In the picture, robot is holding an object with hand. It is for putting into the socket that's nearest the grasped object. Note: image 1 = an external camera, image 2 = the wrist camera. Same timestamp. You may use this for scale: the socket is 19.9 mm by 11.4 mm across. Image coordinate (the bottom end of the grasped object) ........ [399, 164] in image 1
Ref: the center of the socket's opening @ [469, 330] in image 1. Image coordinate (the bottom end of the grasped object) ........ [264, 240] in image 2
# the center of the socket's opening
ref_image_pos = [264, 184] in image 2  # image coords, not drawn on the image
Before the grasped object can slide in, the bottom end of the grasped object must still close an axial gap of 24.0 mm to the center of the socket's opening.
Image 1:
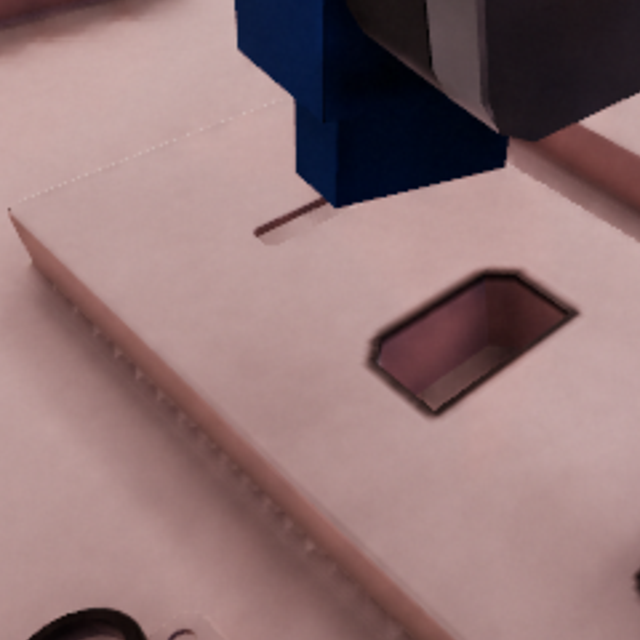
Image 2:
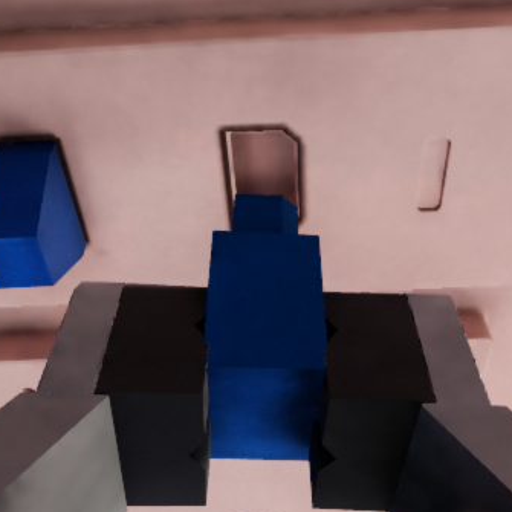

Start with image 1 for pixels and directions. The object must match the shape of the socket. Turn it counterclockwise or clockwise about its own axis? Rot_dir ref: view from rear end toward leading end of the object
Counterclockwise
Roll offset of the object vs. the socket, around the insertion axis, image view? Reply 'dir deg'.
cw 5
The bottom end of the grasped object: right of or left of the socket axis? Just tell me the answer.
Left
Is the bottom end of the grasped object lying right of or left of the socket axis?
Left
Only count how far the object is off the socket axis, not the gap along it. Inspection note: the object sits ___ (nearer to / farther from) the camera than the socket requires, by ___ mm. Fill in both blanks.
Nearer to, 4.2 mm
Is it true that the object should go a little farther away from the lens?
Yes
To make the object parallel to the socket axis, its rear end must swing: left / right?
Left
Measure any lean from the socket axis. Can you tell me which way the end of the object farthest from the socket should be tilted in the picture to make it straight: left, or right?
Left
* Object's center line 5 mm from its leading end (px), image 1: [403, 108]
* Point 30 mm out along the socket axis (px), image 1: [455, 71]
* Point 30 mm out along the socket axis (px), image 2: [268, 308]
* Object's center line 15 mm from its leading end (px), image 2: [262, 335]
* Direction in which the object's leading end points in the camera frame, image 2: [0.01, -0.77, 0.64]
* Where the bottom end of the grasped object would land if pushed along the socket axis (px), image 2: [262, 149]
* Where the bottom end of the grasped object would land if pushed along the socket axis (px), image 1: [422, 362]
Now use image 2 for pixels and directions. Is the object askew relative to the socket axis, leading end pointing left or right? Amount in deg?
Right, 2°
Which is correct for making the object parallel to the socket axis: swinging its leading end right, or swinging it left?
Left
